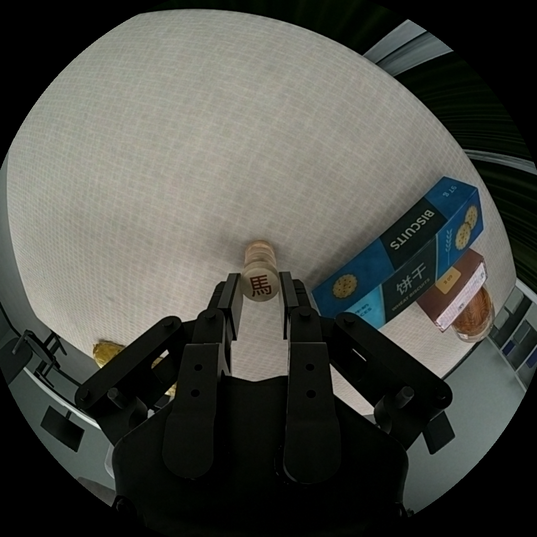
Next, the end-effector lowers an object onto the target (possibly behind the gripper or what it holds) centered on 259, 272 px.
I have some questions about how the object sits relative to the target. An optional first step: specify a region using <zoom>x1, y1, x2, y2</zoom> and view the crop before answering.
<zoom>210, 210, 310, 310</zoom>
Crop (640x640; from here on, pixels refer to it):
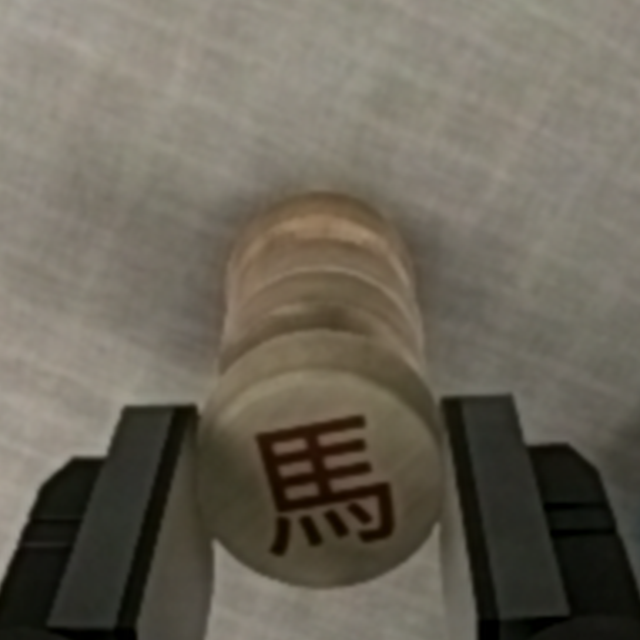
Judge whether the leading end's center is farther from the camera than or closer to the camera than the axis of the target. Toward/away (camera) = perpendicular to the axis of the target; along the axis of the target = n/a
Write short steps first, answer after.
Leading end at [322, 435], target at [319, 399]
Gap along the axis ≈ 17.6 mm
Pushed straight on, it lands at [324, 355]
Its miss has a component of 43.9 px closer to the camera
Scale that way ≈ 7.63 px/mm
Offset = 43.9 / 7.63 = 5.8 mm
=> Closer
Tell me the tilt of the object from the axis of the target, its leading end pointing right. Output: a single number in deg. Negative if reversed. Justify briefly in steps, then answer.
Leading end at [322, 435]
10 mm back along its center line: [320, 486]
If it were straight, that would be at [321, 490]
The difference has a component of 0.7 px left
At about 10.54 px/mm, that's 0.7 / 10.54 = 0.1 mm
Its rear end leans asin(0.1 / 10) = 1° that way, so its leading end points right
=> +1
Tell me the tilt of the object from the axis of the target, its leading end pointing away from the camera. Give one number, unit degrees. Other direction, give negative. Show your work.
If it were straight, the object would be seen about 31° from end-on
It's seen about 29° from end-on
Its rear end leans 31 - 29 = 2° closer to the camera, so its leading end points farther from the camera
=> +2
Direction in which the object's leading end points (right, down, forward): [-0.02, -0.44, 0.90]
